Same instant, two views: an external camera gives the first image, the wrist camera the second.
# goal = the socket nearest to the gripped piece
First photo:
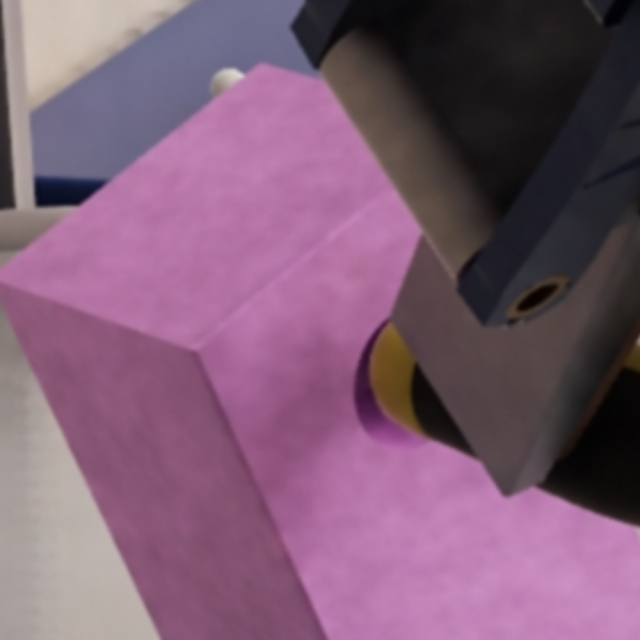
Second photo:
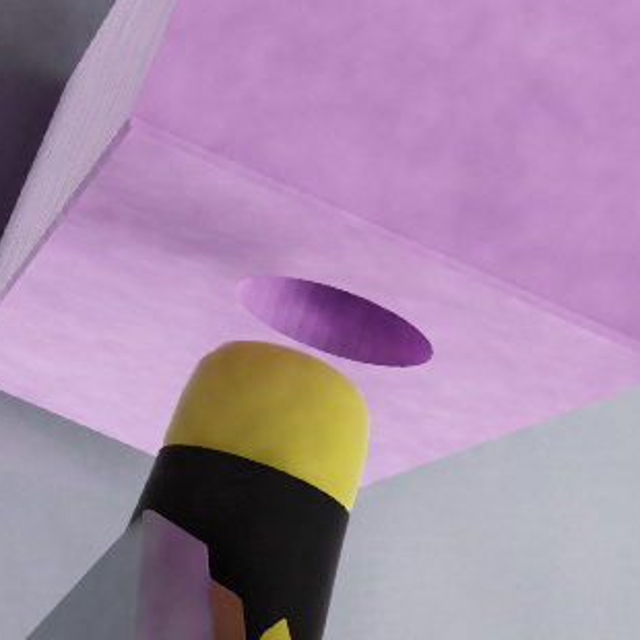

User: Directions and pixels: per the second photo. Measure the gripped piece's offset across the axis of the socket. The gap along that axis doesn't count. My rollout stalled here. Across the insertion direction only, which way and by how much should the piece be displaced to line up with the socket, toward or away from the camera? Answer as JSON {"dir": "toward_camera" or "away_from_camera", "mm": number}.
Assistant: {"dir": "away_from_camera", "mm": 7.3}
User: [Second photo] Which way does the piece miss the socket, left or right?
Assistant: left
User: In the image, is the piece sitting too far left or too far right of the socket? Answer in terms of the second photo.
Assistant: Left
